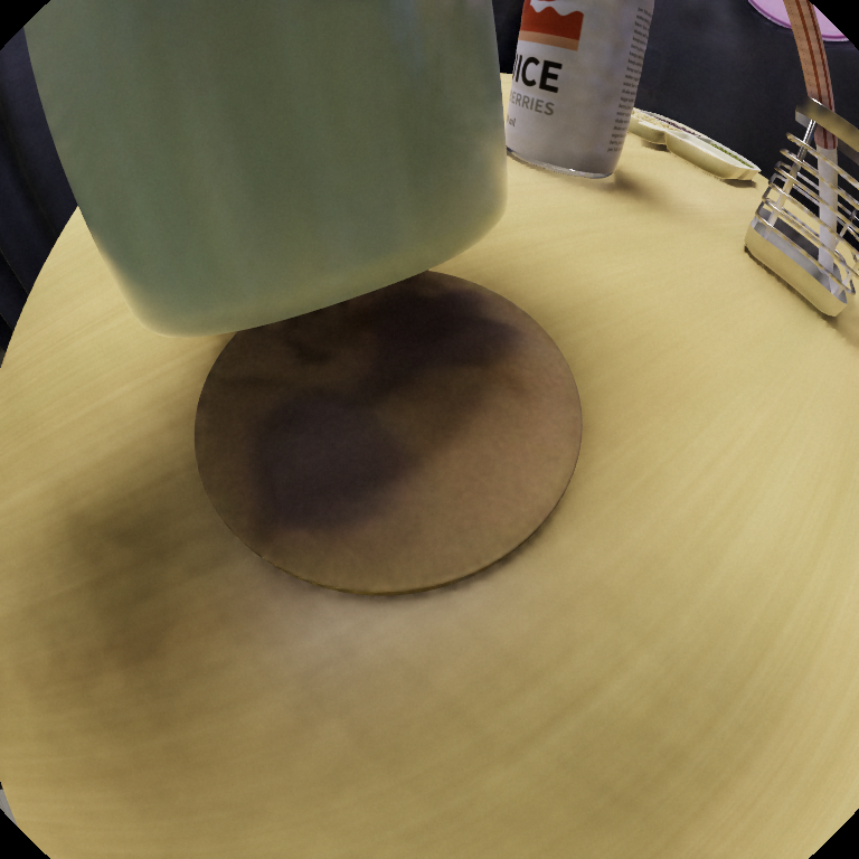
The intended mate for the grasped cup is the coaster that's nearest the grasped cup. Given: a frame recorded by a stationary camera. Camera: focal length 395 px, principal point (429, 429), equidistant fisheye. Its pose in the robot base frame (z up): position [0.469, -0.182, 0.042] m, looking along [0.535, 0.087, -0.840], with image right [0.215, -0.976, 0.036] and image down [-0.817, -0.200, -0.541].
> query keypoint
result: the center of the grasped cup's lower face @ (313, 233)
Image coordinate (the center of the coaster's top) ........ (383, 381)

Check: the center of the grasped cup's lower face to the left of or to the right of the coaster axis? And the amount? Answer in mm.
Left, 10.4 mm

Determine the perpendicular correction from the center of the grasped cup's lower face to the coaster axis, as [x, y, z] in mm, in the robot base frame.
[-15.0, -18.8, 0.0]

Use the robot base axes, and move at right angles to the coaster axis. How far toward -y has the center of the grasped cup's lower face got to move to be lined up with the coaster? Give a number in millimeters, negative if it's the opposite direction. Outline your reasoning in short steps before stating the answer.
Move to the right ≈ 10.4 mm, along [0.43, -0.90, 0.00]
Move further from the camera ≈ -21.7 mm, along [0.90, 0.43, 0.00]
y: 10.4 × -0.9 + -21.7 × 0.43 = -18.7 mm
Final answer: 18.7

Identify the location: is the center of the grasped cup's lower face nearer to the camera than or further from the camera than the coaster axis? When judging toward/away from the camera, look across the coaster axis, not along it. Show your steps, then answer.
Leading end at (313, 233), coaster at (383, 381)
Gap along the axis ≈ 26.5 mm
Pushed straight on, it lands at (329, 324)
Its miss has a component of 65.0 px further from the camera
Scale that way ≈ 3.0 px/mm
Offset = 65.0 / 3.0 = 21.7 mm
Final answer: Further

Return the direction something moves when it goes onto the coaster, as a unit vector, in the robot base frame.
[0.00, 0.00, -1.00]

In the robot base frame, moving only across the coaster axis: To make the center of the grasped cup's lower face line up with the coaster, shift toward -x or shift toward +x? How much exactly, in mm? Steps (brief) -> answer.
Move to the right ≈ 10.4 mm, along [0.43, -0.90, 0.00]
Move further from the camera ≈ -21.7 mm, along [0.90, 0.43, 0.00]
x: 10.4 × 0.43 + -21.7 × 0.9 = -15.1 mm
Final answer: -x, 15.1 mm

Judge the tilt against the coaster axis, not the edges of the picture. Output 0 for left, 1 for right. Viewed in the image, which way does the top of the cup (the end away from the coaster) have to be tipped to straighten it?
1

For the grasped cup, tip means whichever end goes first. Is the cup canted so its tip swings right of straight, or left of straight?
Right

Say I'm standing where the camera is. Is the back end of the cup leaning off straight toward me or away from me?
Away

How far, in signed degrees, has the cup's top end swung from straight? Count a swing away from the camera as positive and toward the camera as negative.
+13°

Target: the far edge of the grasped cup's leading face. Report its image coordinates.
(320, 199)

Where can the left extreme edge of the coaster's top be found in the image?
(192, 417)

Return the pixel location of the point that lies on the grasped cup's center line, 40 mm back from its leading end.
(266, 54)

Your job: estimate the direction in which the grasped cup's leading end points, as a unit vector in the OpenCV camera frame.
[0.13, 0.68, 0.72]

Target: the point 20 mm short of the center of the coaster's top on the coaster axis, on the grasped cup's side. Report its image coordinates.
(378, 311)
